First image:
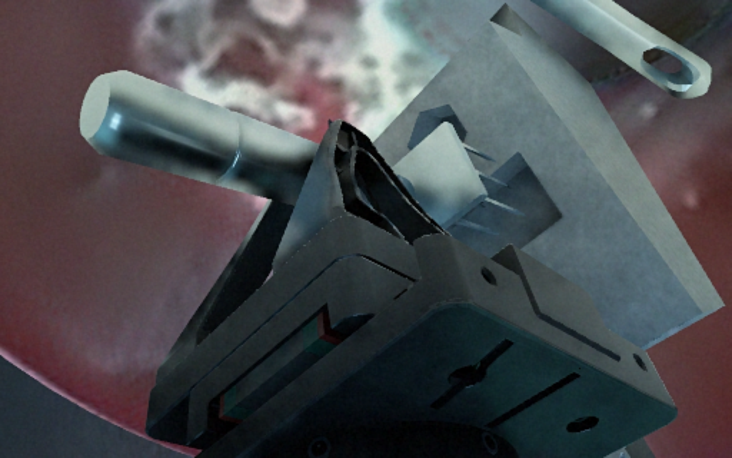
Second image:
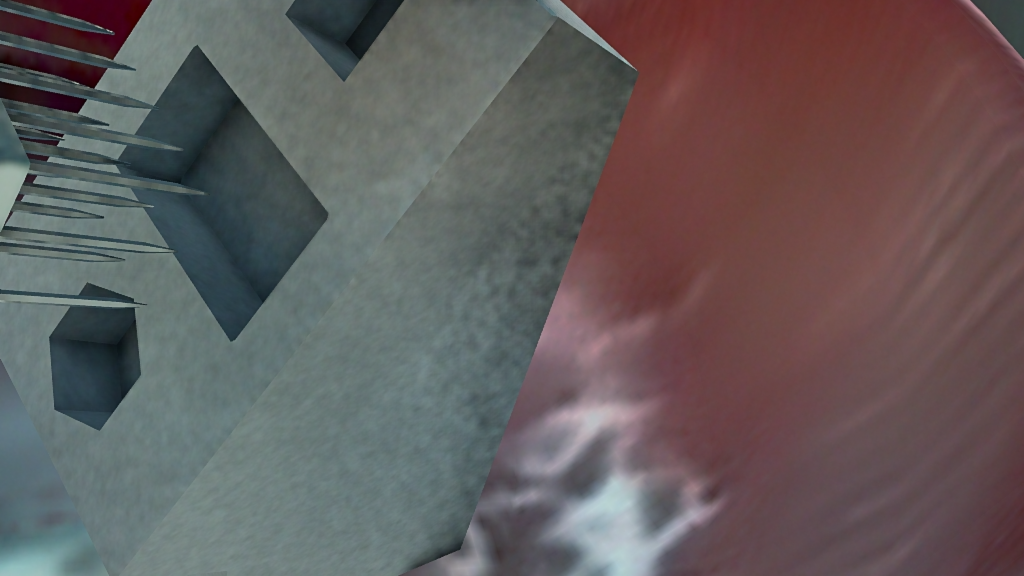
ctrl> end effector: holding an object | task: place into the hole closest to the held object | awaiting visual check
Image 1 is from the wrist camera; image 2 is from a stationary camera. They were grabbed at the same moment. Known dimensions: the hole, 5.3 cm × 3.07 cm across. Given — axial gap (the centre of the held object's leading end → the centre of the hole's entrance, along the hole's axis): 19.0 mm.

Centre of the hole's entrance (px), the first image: (488, 225)
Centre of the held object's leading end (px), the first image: (461, 224)
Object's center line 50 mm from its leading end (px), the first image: (369, 195)
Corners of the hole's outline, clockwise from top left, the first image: (425, 232), (518, 150), (563, 216), (460, 294)
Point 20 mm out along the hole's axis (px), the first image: (460, 224)
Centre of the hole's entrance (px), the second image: (213, 187)
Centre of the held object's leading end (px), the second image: (130, 164)
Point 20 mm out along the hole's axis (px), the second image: (124, 162)
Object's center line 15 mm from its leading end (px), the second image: (44, 149)
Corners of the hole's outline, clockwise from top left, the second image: (196, 43), (330, 215), (232, 344), (114, 163)
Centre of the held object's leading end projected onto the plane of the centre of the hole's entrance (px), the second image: (214, 188)
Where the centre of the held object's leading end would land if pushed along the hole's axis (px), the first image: (488, 225)

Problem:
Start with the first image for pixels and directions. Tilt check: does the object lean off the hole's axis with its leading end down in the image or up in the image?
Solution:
Down

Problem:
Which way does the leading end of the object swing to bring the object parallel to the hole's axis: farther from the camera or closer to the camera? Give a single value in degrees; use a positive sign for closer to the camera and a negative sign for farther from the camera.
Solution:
-2

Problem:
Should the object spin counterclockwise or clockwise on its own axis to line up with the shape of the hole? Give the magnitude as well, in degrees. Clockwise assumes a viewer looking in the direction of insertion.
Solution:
Counterclockwise, 1 deg

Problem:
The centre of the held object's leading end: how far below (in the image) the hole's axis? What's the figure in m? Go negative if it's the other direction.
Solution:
0.000

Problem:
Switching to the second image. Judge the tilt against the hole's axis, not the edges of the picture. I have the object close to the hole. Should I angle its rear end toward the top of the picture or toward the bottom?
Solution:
Top

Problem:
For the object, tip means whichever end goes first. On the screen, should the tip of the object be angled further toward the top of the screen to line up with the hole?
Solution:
No
